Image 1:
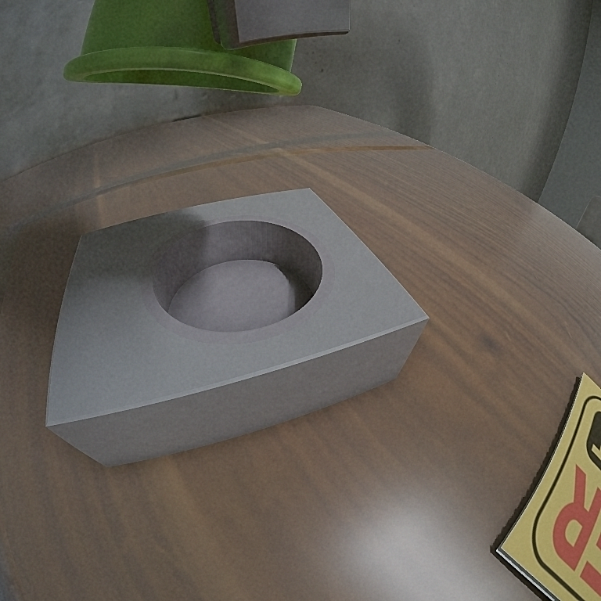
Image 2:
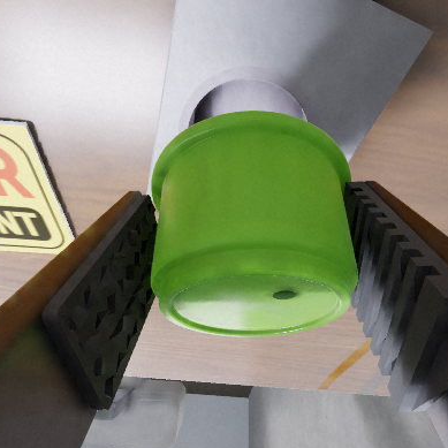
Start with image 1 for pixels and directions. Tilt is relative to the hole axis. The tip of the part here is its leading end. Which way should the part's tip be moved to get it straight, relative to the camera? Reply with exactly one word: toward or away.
away
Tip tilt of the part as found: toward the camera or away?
As found, the tip is tilted 8° toward the camera.
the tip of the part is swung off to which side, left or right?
left
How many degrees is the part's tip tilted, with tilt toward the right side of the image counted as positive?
-12°
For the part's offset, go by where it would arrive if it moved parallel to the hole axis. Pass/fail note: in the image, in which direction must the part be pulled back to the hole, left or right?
Right
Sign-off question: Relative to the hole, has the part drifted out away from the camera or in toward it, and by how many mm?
In toward the camera, 3.2 mm
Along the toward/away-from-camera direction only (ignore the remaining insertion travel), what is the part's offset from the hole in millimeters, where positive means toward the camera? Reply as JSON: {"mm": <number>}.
{"mm": 3.2}
